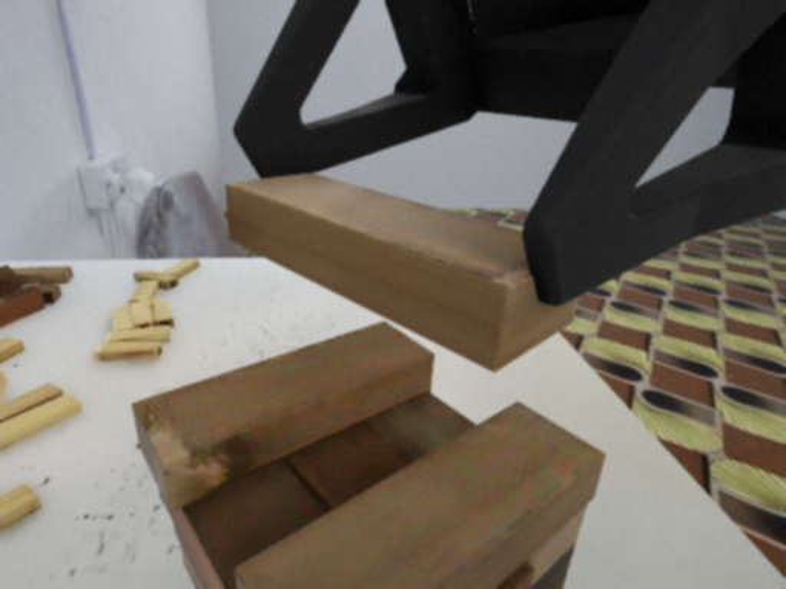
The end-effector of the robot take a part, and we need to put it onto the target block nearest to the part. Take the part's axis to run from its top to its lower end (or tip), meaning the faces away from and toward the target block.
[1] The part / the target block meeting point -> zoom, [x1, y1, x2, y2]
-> [120, 80, 580, 540]
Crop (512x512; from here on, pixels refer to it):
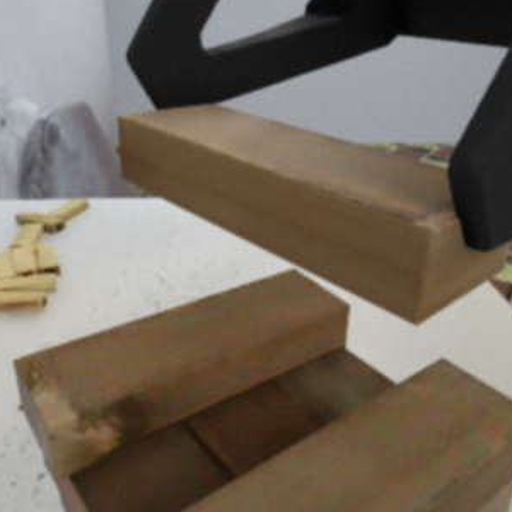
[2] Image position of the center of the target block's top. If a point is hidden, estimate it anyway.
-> (271, 437)
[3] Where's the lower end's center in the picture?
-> (283, 218)
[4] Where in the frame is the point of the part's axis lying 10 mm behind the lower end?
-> (285, 161)
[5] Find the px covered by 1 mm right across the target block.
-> 5.0
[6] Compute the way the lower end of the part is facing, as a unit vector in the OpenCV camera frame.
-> [-0.05, 0.91, 0.41]
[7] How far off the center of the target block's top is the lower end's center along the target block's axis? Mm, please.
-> 46.2 mm
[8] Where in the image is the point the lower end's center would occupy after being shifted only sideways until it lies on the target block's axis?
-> (277, 224)
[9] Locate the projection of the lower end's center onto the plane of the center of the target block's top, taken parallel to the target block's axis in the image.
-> (276, 427)
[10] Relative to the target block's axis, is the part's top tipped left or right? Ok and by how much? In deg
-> right, 0.1°
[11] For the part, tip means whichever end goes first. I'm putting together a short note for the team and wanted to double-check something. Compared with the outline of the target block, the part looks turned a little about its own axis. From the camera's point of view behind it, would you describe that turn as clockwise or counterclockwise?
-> Counterclockwise
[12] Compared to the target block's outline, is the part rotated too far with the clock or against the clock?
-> against
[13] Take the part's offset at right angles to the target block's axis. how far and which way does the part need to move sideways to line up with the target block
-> 0.9 mm left
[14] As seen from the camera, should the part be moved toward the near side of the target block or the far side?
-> near
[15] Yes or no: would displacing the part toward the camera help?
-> Yes
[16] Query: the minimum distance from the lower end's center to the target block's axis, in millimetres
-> 2.8 mm
